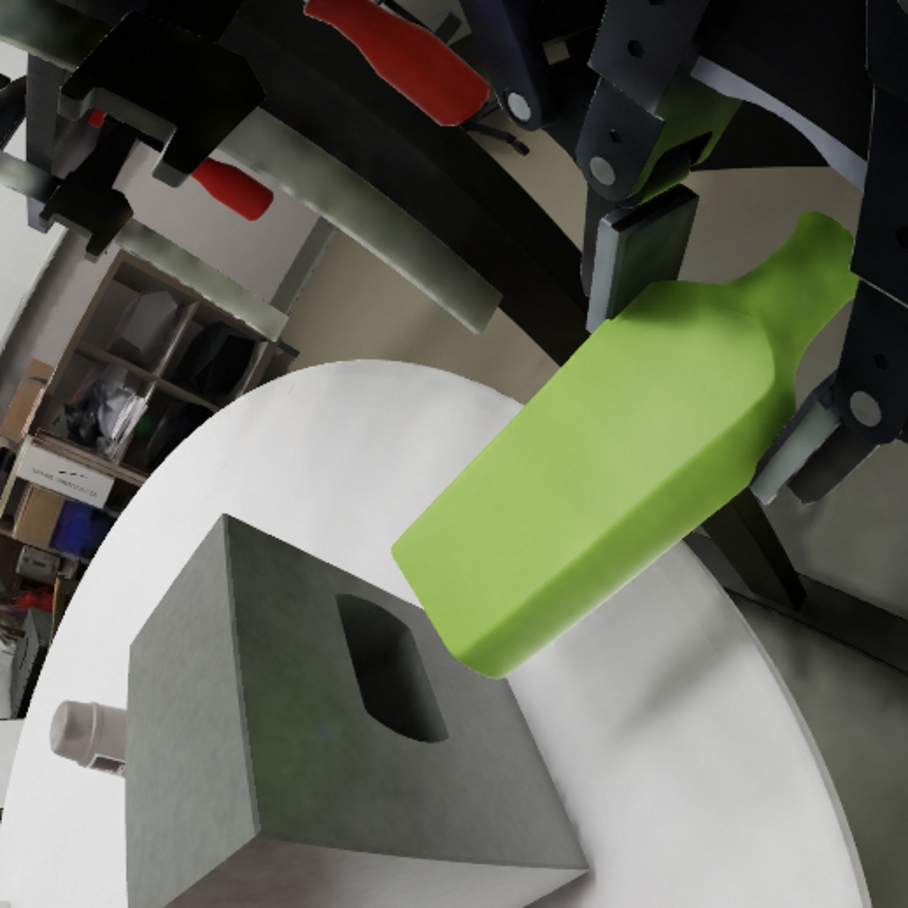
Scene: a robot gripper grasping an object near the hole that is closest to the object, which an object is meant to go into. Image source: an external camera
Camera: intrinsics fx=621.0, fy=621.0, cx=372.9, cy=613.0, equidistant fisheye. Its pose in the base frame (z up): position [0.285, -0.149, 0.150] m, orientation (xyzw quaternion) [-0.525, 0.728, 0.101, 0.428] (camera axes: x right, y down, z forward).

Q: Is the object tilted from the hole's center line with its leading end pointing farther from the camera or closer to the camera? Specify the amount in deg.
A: Closer, 4 deg

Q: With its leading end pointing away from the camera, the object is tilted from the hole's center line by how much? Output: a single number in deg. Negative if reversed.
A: -4

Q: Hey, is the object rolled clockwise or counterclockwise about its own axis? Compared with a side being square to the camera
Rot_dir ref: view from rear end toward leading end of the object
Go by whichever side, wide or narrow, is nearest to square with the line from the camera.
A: Clockwise

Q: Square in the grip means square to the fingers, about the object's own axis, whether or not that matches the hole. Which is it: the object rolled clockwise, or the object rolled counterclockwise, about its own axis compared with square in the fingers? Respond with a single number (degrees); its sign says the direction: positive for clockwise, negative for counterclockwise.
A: 17

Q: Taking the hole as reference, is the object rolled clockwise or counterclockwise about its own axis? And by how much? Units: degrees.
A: Counterclockwise, 14 deg

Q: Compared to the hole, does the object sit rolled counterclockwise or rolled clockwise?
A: Counterclockwise

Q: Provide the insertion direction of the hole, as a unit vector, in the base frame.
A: [-0.26, 0.97, 0.00]

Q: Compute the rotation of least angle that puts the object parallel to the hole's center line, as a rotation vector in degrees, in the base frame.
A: [-3, -1, -1]

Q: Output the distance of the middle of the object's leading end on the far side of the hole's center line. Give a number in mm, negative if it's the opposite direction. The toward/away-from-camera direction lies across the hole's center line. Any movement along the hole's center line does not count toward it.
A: -0.5

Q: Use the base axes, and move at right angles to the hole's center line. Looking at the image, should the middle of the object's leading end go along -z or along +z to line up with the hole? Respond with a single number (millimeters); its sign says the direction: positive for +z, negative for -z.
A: -0.3
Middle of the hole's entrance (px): (390,664)
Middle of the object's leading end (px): (448,611)
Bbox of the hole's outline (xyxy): [335, 593, 447, 742]
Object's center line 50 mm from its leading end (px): (621,454)
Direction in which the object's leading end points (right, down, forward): [-0.67, 0.63, 0.39]

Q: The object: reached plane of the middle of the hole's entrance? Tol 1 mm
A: No
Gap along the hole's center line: 19.5 mm
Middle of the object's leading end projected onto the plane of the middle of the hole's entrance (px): (390,665)
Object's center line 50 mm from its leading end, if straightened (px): (618,449)
